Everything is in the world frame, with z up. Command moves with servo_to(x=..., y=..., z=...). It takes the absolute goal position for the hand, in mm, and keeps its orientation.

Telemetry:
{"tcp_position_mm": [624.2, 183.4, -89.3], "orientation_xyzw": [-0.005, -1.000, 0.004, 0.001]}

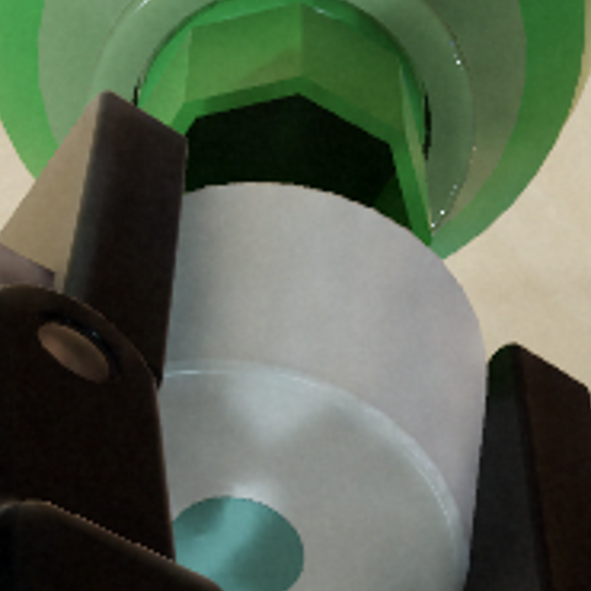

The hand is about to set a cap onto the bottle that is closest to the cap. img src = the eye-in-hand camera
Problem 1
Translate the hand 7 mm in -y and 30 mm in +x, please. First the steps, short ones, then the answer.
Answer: Now at [624.2, 183.4, -89.3]
Move by [30.0, -7.0, 0.0]
x: 624.2 + 30.0 = 654.2
y: 183.4 - 7.0 = 176.4
z: -89.3 + 0.0 = -89.3
So: servo_to(x=654.2, y=176.4, z=-89.3)
